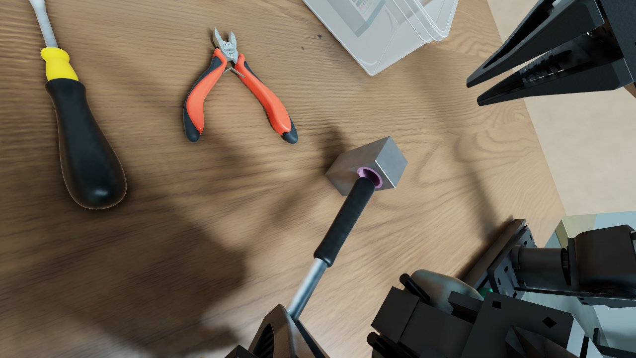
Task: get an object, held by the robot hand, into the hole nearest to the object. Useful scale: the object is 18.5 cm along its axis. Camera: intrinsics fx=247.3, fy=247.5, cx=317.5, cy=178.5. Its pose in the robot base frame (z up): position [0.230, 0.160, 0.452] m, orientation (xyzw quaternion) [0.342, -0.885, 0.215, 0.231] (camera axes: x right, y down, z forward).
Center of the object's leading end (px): [367, 182]
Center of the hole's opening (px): [369, 177]
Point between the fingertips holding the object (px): [280, 316]
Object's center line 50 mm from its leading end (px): [342, 225]
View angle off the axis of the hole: 51°
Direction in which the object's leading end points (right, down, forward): [0.50, -0.67, 0.55]
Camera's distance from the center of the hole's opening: 22.7 cm
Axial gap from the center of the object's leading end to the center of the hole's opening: 3.1 mm
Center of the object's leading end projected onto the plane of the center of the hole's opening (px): [368, 180]
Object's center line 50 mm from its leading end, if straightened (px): [341, 225]
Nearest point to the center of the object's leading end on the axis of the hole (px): [368, 180]
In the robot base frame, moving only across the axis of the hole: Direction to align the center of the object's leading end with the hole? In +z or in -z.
+z
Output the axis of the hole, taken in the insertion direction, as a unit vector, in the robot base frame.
[0.00, -1.00, 0.00]
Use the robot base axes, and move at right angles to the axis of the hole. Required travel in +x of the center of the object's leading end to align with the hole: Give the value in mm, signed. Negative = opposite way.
2.1
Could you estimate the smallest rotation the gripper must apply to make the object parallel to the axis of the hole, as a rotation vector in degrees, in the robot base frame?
[-1, 0, 0]
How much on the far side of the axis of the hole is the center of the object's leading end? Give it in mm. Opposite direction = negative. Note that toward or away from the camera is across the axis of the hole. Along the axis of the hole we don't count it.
3.7
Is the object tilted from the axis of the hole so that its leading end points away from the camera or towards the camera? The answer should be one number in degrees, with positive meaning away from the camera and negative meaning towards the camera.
1
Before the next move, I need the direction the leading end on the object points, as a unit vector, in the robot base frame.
[-0.01, -1.00, -0.02]
